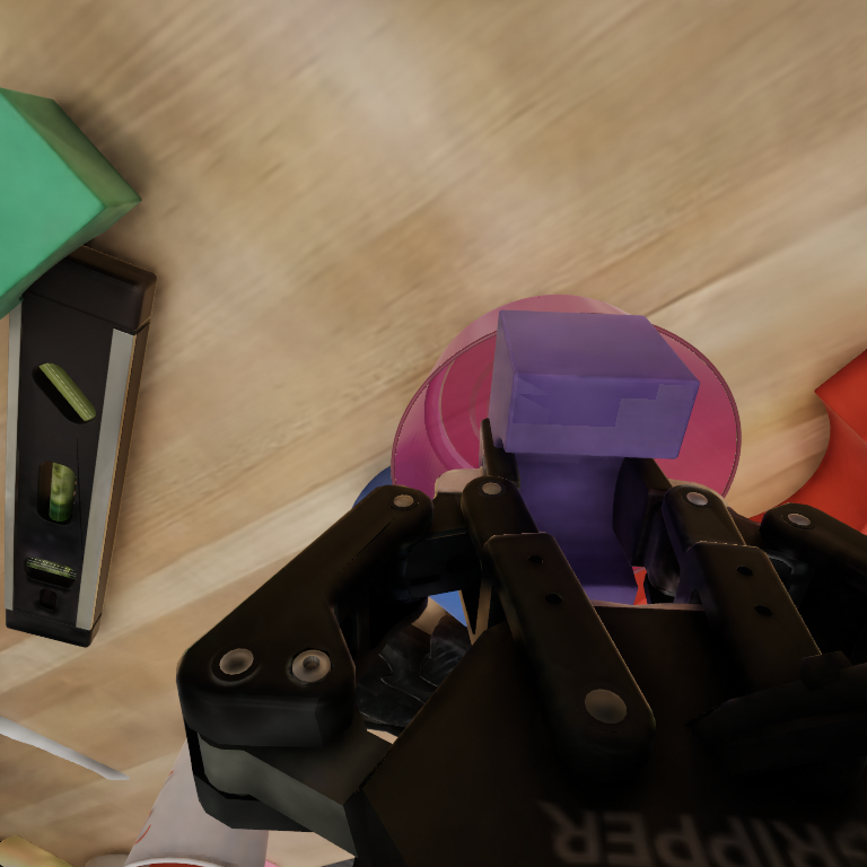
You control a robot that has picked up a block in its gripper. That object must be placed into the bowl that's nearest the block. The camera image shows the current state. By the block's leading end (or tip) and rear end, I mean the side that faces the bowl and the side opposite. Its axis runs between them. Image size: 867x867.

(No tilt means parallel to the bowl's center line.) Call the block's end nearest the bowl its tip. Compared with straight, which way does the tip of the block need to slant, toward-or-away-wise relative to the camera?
Toward the camera
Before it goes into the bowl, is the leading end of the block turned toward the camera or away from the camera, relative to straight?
away
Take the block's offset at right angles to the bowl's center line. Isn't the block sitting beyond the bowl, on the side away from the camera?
No
